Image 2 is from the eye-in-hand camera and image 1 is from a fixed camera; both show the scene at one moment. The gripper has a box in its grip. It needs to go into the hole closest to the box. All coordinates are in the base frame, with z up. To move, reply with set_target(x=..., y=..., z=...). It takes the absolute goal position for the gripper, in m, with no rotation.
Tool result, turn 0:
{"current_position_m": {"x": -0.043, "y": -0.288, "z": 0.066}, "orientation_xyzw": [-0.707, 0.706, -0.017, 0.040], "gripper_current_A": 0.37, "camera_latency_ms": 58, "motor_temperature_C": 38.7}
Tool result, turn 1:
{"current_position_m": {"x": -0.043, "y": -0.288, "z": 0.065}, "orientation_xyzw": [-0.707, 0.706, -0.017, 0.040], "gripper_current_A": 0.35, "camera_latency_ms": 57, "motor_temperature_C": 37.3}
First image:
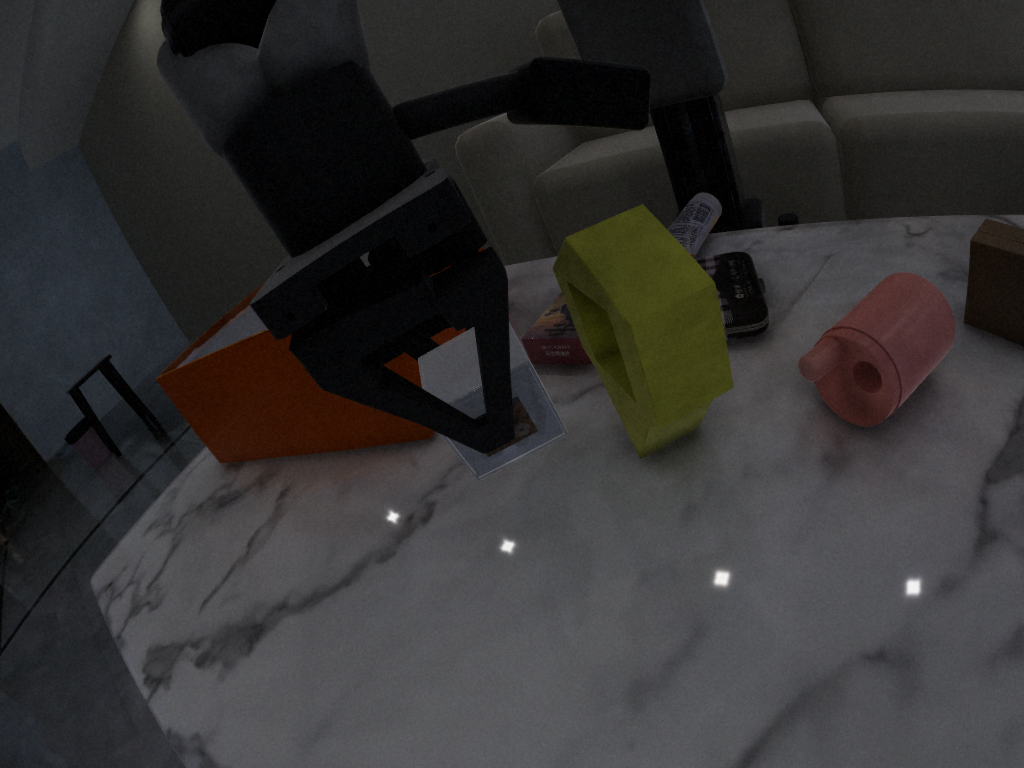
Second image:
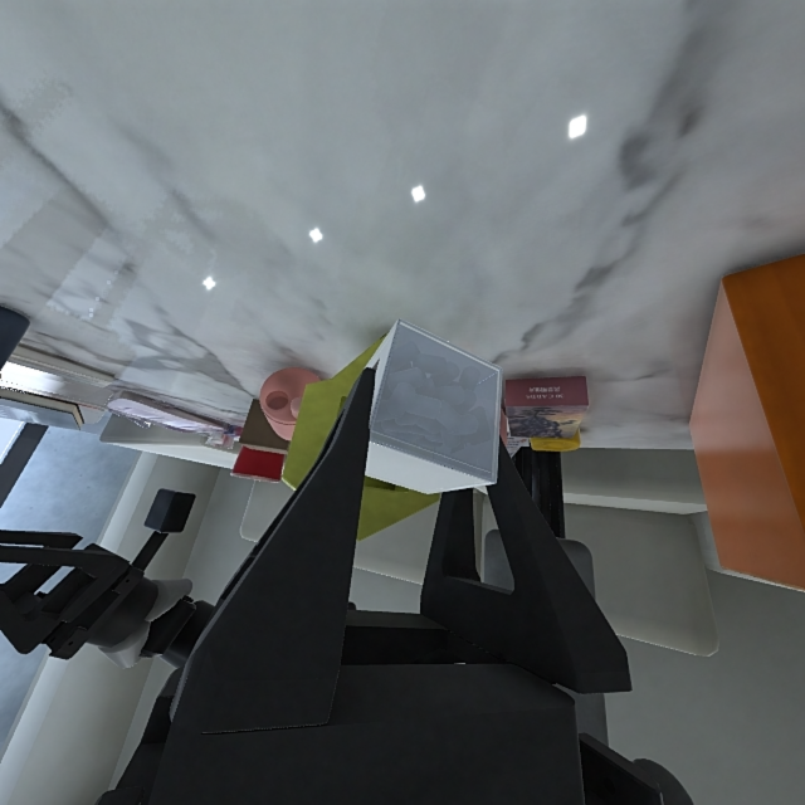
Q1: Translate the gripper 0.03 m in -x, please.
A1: set_target(x=-0.073, y=-0.288, z=0.065)
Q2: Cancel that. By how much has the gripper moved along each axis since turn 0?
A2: {"x": 0.000, "y": 0.000, "z": -0.001}
